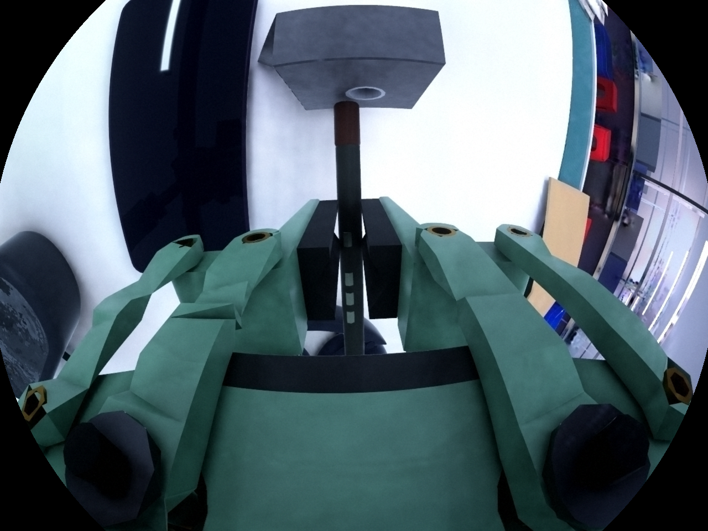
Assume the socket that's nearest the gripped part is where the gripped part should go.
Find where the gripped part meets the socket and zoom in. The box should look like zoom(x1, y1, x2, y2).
zoom(300, 70, 410, 180)
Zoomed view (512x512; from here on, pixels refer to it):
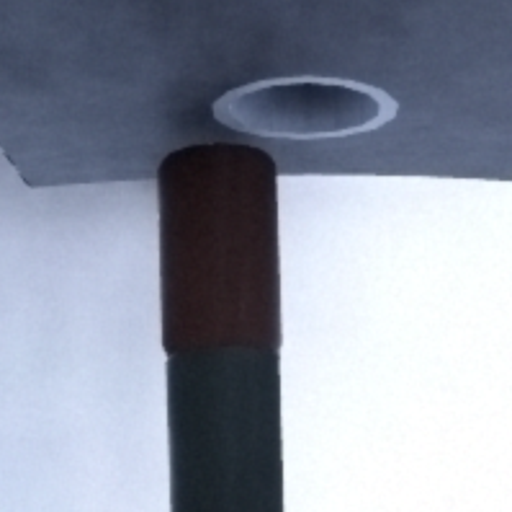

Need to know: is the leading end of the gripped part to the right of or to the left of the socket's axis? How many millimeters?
Left, 8 mm

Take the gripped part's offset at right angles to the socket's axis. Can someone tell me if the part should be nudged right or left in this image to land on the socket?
It should be nudged right.

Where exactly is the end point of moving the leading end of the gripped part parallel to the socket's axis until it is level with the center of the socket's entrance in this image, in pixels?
(216, 132)

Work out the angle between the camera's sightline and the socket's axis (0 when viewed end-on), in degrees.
69°

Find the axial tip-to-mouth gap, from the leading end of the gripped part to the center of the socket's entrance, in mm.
3 mm

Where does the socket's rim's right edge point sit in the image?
(380, 110)

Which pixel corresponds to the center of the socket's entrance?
(305, 109)

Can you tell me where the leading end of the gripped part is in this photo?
(216, 157)

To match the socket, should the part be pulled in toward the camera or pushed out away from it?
Pulled in

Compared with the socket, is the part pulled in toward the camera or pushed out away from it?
Pushed out

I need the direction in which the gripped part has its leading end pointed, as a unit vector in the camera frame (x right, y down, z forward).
[-0.03, -0.96, -0.29]

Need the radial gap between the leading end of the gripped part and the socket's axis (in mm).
10 mm
